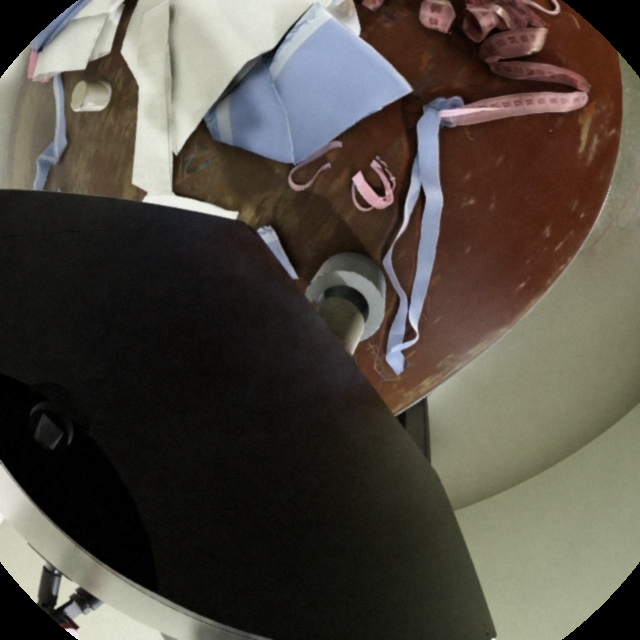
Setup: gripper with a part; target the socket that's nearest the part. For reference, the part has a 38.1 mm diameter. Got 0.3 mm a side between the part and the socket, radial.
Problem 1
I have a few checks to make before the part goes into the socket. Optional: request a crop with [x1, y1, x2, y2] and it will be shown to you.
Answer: [290, 240, 390, 340]
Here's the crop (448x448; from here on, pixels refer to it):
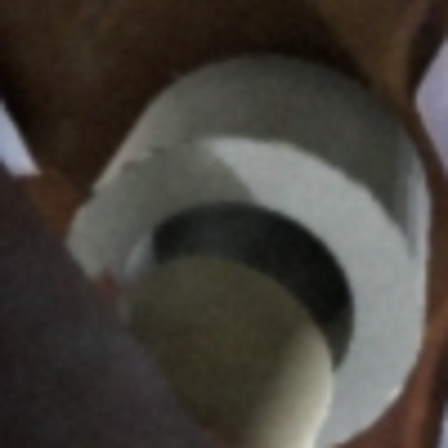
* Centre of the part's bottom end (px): [218, 361]
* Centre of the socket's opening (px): [236, 311]
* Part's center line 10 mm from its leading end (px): [198, 392]
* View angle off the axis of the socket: 30 degrees
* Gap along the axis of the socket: 8.6 mm
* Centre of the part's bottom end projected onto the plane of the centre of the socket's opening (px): [227, 335]
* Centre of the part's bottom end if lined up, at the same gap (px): [228, 336]
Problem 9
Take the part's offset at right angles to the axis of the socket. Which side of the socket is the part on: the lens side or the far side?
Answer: the far side
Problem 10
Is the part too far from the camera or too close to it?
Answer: Too far from the camera, by 4.9 mm.
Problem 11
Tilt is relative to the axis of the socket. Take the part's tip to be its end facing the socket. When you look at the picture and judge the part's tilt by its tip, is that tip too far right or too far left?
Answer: The tip is too far right.
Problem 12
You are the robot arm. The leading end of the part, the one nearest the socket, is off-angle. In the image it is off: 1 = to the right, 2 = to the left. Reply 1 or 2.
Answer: 1
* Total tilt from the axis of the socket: 8 degrees
